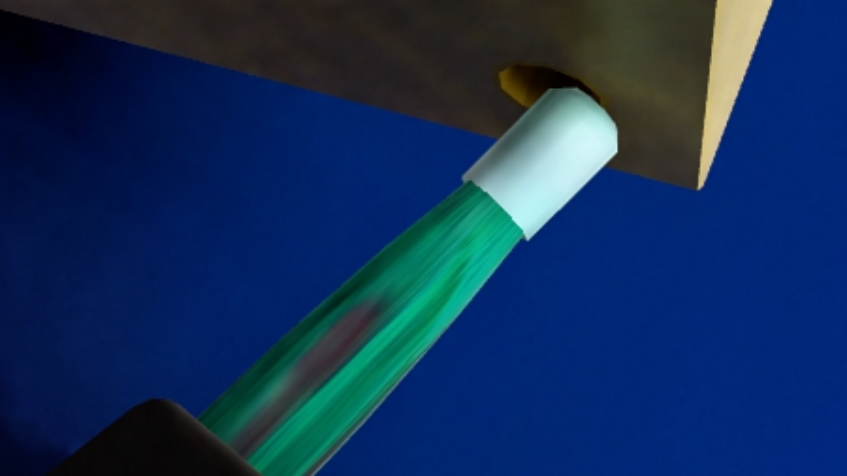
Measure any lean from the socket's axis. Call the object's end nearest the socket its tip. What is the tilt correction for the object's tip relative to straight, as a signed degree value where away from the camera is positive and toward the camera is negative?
+10°

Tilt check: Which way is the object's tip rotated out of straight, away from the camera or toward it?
The tip is rotated 10° toward the camera.

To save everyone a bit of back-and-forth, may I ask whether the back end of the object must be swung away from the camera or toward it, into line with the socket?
Toward

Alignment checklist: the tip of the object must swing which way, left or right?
left

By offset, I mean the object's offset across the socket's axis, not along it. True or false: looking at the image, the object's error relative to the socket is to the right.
True

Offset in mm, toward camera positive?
4.4 mm

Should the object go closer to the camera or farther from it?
Farther
